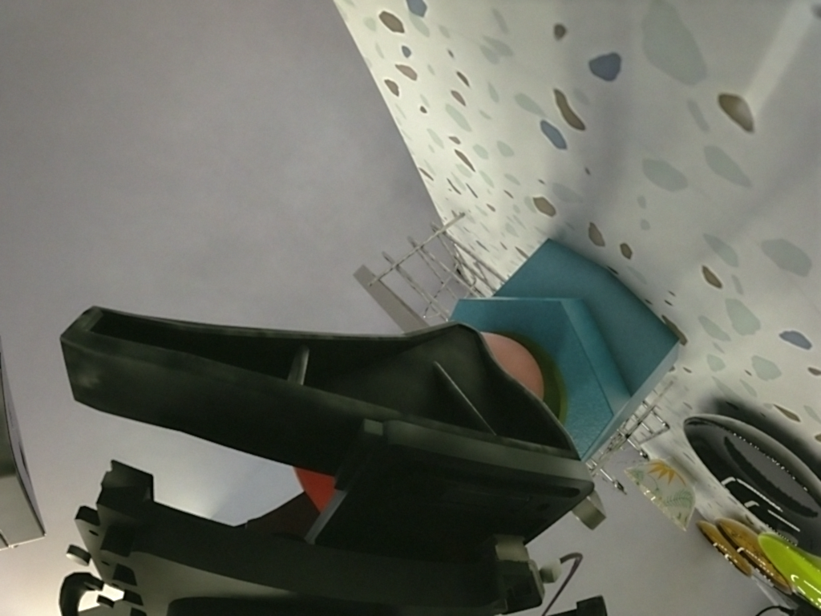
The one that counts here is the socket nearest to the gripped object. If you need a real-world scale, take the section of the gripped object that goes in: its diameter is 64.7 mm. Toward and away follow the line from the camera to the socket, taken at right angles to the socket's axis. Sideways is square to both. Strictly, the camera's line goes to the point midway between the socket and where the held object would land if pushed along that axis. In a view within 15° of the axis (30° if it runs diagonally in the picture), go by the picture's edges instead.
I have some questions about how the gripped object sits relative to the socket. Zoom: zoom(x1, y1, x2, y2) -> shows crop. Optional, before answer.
zoom(380, 210, 680, 510)
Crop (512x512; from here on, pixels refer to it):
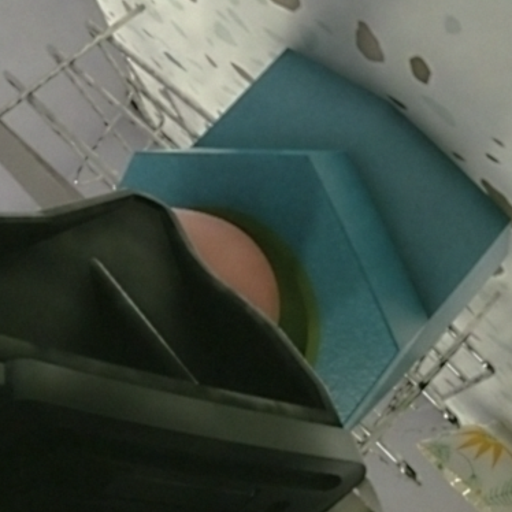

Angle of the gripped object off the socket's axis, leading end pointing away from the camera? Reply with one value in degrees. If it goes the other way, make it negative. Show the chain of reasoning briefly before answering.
If it were straight, the gripped object would be seen about 33° from end-on
It's seen about 32° from end-on
Its tail end leans 33 - 32 = 1° nearer to the camera, so its leading end points further from the camera
Answer: 1

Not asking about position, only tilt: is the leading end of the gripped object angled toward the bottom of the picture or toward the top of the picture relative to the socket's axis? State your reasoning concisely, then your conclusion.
Leading end at (203, 297)
10 mm back along its center line: (187, 305)
If it were straight, that would be at (186, 304)
The difference has a component of 2.1 px toward the bottom of the picture
At about 3.35 px/mm, that's 2.1 / 3.35 = 0.6 mm
Its tail end leans asin(0.6 / 10) = 3° that way, so its leading end points toward the top of the picture
Answer: up
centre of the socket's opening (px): (211, 322)
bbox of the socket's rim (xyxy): [127, 219, 307, 420]
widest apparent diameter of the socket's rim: 206 px
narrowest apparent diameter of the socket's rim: 174 px
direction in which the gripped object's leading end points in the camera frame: [0.64, -0.10, 0.76]
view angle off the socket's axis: 33 degrees
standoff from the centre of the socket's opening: 3.4 mm
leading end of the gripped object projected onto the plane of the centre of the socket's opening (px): (208, 295)
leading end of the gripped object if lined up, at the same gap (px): (206, 324)
